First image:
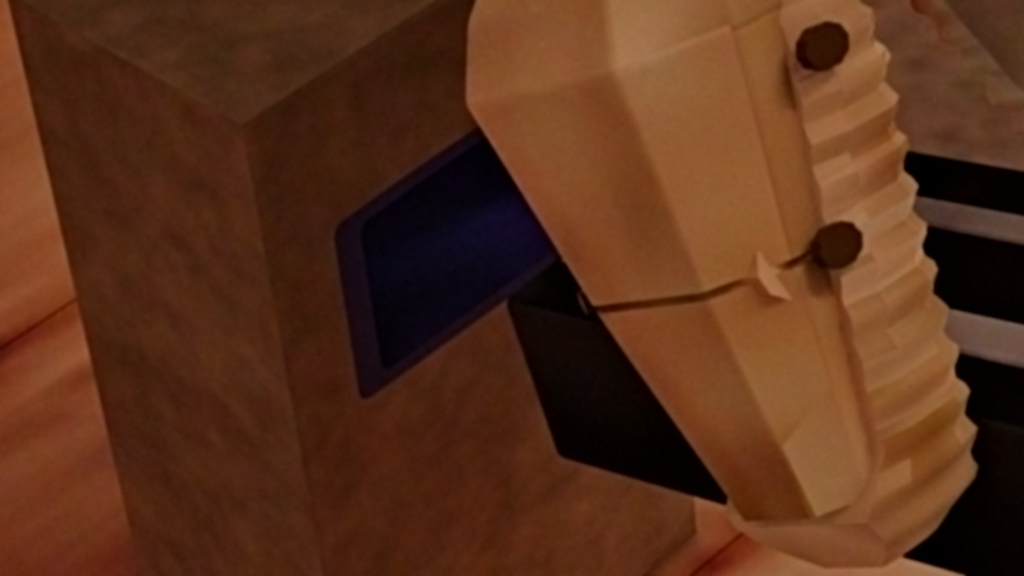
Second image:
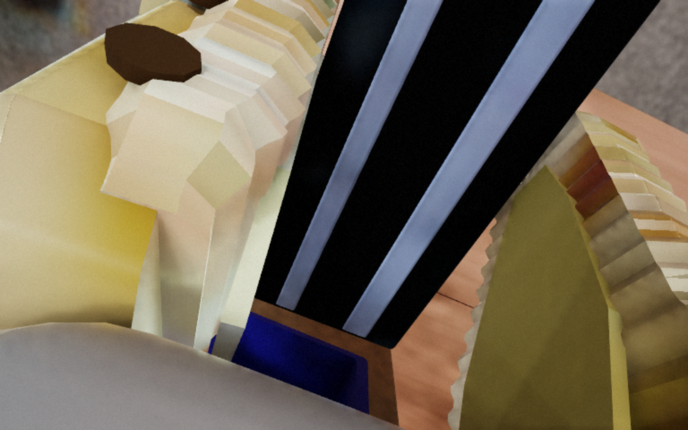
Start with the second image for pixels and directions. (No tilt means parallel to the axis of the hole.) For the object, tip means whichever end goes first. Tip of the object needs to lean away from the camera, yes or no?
No
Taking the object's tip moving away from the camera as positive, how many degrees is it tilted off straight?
16°
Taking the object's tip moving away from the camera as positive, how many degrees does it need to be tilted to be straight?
-16°
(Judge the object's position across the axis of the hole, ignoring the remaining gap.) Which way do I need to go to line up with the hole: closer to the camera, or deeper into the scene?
Deeper into the scene.
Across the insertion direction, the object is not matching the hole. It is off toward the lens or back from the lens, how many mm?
Toward the lens, 1.9 mm.
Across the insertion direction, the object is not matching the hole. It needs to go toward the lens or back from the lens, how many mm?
Back from the lens, 1.9 mm.
